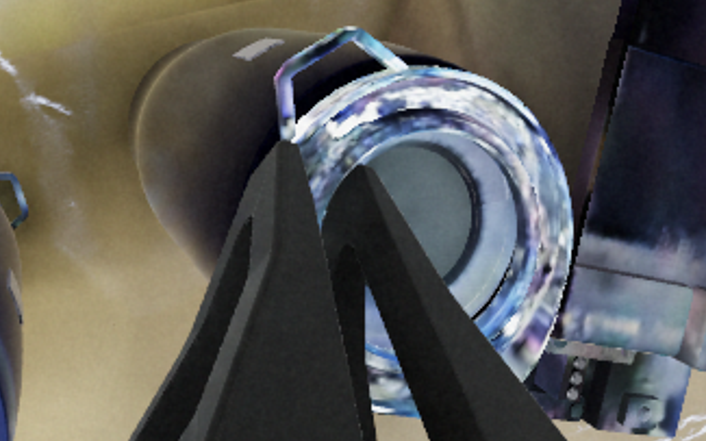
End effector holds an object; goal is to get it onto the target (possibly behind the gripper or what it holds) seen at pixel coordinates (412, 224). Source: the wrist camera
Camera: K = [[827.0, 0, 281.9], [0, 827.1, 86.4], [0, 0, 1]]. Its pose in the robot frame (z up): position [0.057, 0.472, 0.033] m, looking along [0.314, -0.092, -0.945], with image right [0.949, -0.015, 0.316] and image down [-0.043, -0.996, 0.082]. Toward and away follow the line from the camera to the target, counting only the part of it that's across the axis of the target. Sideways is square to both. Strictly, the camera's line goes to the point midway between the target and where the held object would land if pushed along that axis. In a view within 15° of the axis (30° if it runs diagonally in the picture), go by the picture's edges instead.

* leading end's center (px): [406, 231]
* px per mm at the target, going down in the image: 4.6

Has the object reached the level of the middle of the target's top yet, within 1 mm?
no
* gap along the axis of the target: 8 mm
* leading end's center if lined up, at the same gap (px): [431, 233]
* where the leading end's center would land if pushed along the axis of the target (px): [388, 221]

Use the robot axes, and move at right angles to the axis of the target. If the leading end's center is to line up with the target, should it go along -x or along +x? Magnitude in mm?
+x, 6 mm

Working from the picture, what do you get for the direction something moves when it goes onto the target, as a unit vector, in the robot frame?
[0.00, 0.00, -1.00]

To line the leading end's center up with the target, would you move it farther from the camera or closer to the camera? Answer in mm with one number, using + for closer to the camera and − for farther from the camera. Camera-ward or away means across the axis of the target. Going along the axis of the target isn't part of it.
-5

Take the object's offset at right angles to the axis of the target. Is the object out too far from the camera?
No

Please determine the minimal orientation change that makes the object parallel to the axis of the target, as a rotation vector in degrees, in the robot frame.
[-1, 1, 0]

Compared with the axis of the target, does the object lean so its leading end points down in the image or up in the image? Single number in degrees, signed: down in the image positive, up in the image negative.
-1

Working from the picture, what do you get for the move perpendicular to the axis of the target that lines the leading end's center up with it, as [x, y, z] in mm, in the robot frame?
[5.8, -1.0, 0.0]
